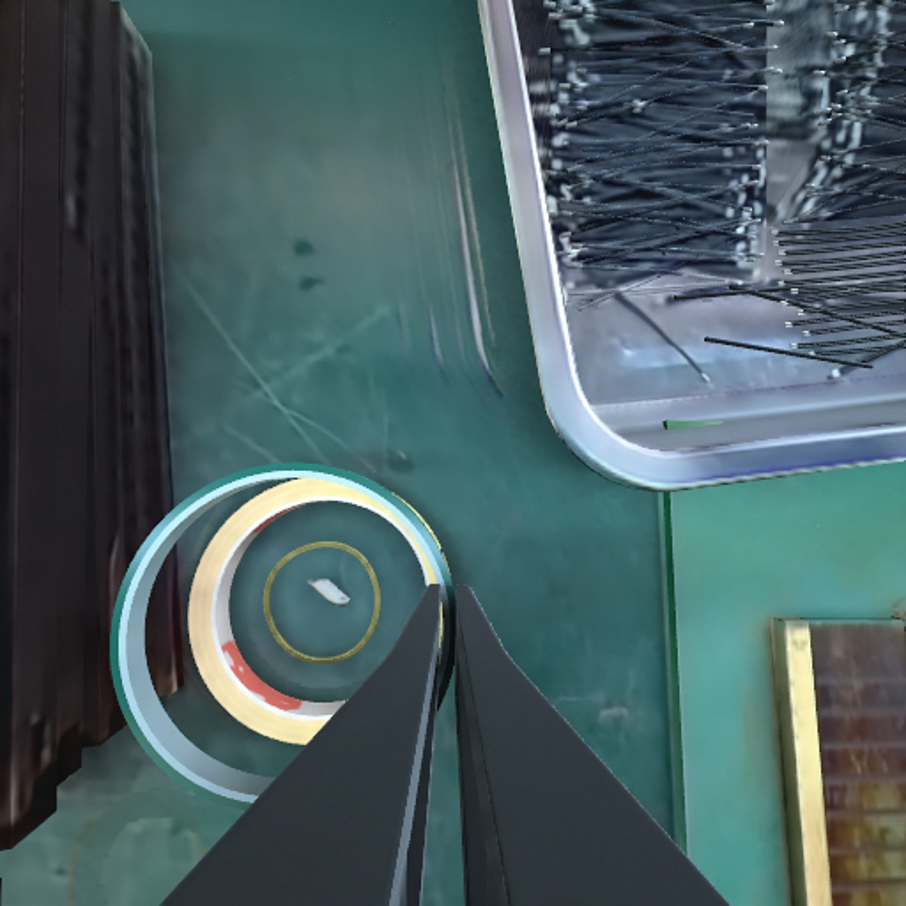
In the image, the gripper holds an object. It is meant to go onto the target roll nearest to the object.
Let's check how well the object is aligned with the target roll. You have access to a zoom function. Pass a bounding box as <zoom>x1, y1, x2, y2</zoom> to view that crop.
<zoom>110, 386, 630, 906</zoom>
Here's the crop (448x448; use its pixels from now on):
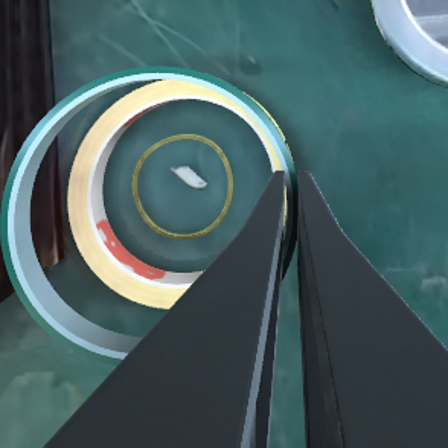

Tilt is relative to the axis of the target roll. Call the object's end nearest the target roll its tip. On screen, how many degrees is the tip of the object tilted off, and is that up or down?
3°, up

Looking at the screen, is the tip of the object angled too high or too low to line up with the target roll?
Too high

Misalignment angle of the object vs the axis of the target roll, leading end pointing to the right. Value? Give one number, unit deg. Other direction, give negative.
0

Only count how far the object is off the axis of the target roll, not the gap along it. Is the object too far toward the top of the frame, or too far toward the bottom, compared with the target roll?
Too far toward the top

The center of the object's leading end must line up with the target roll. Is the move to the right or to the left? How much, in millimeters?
3.4 mm left
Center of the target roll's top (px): (184, 188)
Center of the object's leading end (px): (161, 204)
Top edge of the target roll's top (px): (188, 76)
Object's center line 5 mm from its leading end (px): (156, 210)
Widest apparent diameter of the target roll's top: 238 px
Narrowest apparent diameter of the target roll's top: 223 px
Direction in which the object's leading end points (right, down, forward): [-0.07, 0.08, 0.99]
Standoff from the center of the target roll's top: 44.3 mm
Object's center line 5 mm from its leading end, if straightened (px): (156, 209)
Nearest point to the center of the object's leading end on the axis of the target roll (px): (149, 224)
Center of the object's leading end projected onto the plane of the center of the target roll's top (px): (192, 175)
